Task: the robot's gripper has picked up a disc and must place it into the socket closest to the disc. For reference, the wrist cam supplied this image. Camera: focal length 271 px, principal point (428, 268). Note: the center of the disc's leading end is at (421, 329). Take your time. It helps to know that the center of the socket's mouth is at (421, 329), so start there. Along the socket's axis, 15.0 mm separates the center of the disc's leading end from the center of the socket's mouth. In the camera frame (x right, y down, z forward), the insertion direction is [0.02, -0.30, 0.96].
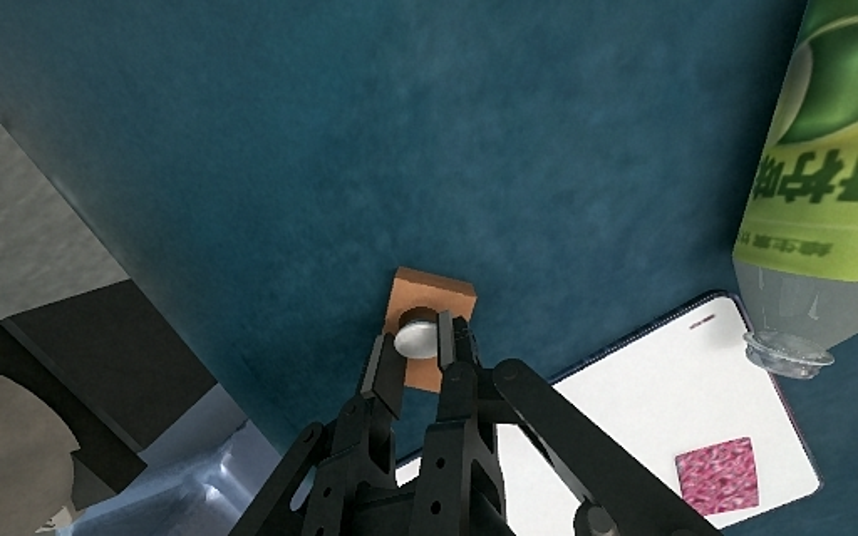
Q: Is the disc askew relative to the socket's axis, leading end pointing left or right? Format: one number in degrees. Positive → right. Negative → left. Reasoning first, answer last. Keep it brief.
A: Leading end at (421, 329)
10 mm back along its center line: (422, 345)
If it were straight, that would be at (420, 340)
The difference has a component of 2.5 px right
At about 1.96 px/mm, that's 2.5 / 1.96 = 1.3 mm
Its back end leans asin(1.3 / 10) = 7° that way, so its leading end points left
=> -7
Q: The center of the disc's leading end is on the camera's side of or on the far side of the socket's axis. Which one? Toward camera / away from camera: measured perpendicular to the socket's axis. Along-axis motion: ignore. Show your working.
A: Leading end at (421, 329), socket at (421, 329)
Gap along the axis ≈ 15.0 mm
Pushed straight in, it lands at (422, 316)
Its miss has a component of 12.2 px towards the camera
Scale that way ≈ 1.49 px/mm
Offset = 12.2 / 1.49 = 8.2 mm
=> camera's side
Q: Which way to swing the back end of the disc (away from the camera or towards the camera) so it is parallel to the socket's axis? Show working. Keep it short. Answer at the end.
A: Leading end at (421, 329)
10 mm back along its center line: (422, 345)
If it were straight, that would be at (420, 340)
The difference has a component of 6.4 px away from the camera
At about 1.71 px/mm, that's 6.4 / 1.71 = 3.7 mm
Its back end leans asin(3.7 / 10) = 22° that way, so its leading end points towards the camera
=> towards
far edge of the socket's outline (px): (419, 350)
